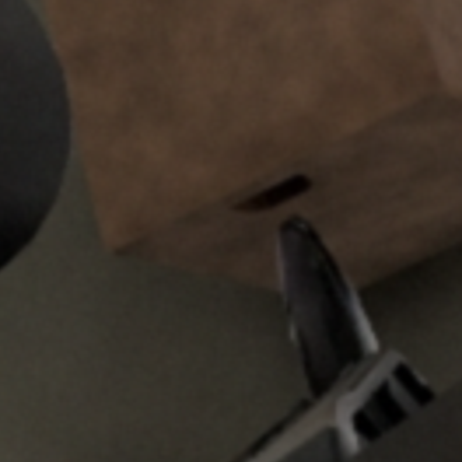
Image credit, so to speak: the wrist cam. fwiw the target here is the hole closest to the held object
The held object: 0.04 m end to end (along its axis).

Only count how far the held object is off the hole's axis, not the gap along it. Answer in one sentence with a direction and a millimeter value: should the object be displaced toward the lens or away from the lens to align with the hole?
It should be displaced 3.0 mm toward the lens.

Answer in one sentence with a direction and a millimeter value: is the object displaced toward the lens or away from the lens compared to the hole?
It is displaced 3.0 mm away from the lens.

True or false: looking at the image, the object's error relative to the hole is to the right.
True

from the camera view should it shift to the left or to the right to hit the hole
to the left

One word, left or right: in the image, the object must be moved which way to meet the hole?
left

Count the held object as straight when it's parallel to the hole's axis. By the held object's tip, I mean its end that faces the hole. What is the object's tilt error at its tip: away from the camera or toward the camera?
The tip is off by 16° away from the camera.

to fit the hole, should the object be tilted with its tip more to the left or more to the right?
right

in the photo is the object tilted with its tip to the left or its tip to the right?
left

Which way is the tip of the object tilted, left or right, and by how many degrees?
Left, 3 degrees
